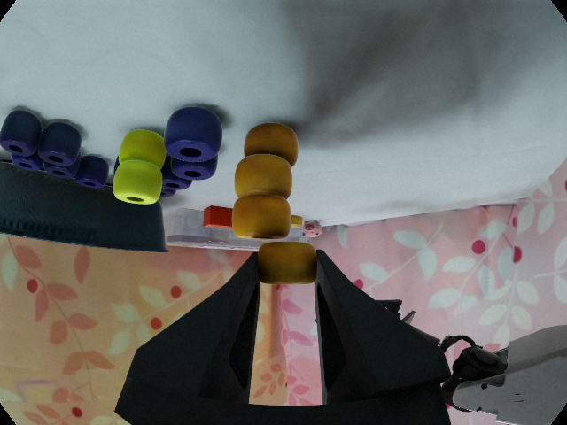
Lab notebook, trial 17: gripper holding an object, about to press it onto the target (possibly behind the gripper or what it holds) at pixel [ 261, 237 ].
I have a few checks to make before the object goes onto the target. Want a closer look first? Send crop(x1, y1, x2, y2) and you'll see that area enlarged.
crop(200, 190, 370, 360)
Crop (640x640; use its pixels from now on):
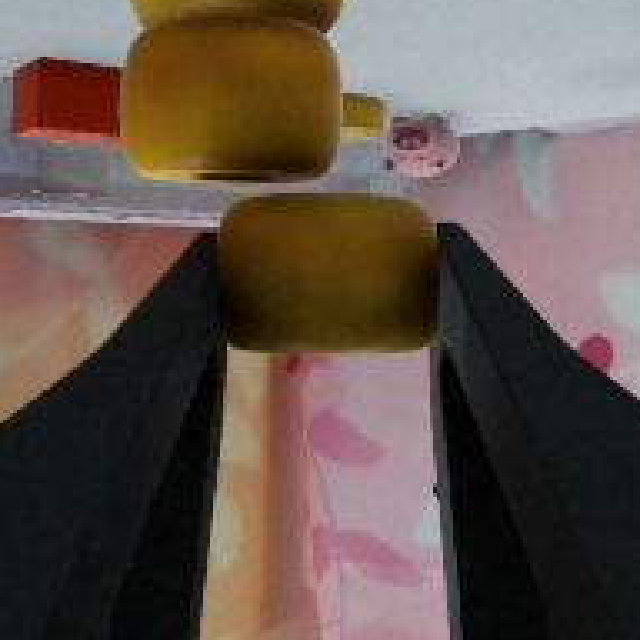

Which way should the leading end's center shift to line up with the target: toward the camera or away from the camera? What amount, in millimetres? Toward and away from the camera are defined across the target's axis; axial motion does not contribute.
Unclear from this view: probably between 15.0 mm toward and 3.0 mm away. A closer look or another angle would help.

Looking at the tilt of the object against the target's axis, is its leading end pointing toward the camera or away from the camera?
away
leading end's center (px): [329, 203]
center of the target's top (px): [230, 177]
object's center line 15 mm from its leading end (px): [328, 322]
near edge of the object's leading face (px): [335, 189]
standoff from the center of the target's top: 3.2 mm
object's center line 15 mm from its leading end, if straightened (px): [329, 322]
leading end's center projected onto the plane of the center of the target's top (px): [328, 177]
